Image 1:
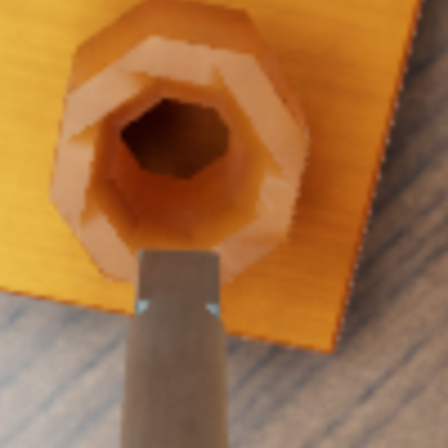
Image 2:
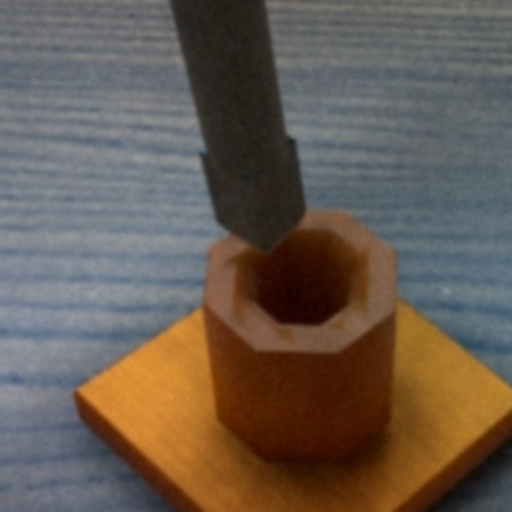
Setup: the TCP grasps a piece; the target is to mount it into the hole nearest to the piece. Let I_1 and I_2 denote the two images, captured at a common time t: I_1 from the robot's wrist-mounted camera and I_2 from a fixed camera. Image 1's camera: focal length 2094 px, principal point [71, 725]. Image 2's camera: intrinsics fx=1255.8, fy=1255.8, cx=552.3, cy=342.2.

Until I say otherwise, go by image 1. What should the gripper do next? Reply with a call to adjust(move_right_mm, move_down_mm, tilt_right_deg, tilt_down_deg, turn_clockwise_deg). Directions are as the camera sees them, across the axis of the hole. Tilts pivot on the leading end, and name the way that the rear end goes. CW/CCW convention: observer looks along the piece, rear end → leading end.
adjust(-0.1, -7.2, 1, -6, 0)
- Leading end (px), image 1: [177, 277]
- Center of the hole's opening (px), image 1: [177, 169]
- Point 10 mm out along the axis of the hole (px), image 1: [177, 192]
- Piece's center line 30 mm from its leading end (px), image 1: [174, 406]
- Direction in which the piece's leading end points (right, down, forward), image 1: [0.05, -0.56, 0.83]
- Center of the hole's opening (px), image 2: [302, 277]
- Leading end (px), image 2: [264, 230]
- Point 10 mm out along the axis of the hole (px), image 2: [300, 227]
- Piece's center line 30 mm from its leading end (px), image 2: [229, 54]
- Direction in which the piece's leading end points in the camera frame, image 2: [-0.07, 0.54, 0.84]
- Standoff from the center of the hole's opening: 15.8 mm
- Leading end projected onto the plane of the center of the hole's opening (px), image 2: [270, 309]
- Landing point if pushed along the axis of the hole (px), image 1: [176, 237]
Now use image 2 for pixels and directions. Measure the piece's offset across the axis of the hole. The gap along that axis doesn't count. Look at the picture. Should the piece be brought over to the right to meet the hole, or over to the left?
right
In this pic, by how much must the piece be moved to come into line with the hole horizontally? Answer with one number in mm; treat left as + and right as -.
-4.5 mm
